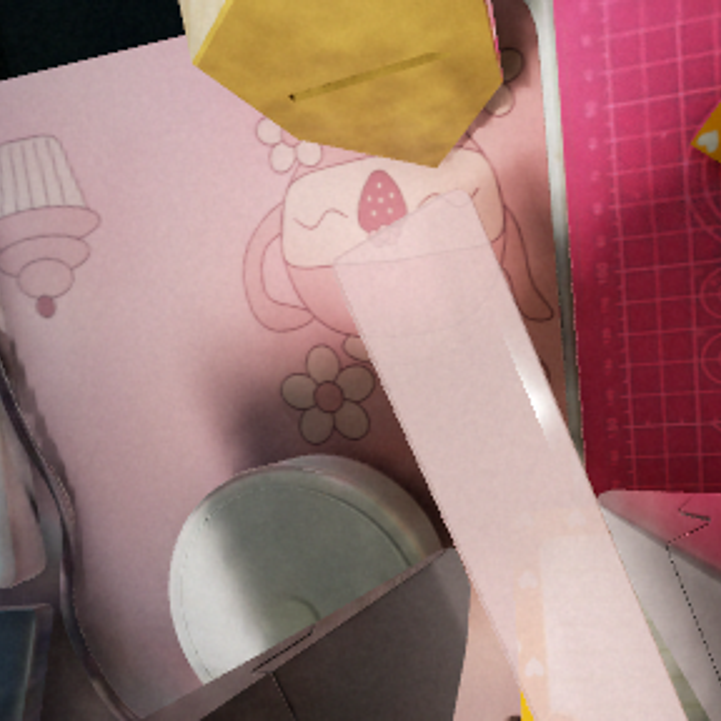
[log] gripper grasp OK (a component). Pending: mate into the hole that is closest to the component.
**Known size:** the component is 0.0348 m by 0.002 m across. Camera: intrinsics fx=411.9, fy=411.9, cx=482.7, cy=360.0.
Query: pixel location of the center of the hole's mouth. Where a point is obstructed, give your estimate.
(367, 76)

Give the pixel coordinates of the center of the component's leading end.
(390, 226)

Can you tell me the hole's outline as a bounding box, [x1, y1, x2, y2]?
[289, 52, 450, 100]

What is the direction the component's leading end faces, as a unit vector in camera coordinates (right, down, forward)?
[-0.39, -0.92, -0.09]

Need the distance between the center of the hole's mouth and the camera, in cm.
10.7 cm

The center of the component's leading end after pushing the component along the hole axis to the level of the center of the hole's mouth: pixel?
(361, 58)

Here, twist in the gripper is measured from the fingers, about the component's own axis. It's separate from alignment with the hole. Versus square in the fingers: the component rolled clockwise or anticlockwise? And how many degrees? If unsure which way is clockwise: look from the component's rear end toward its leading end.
16 deg anticlockwise

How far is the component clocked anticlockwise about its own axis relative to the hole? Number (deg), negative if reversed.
12

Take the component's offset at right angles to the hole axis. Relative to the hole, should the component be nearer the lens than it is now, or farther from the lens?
Farther

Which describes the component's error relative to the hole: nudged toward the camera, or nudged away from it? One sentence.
It's nudged toward the camera.

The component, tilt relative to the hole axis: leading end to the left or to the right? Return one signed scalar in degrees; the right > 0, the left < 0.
-14

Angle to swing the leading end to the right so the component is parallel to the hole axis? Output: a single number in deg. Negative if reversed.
14

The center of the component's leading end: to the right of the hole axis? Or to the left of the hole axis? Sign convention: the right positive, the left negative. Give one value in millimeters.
-0.5

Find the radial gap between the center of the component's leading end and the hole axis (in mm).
5.6
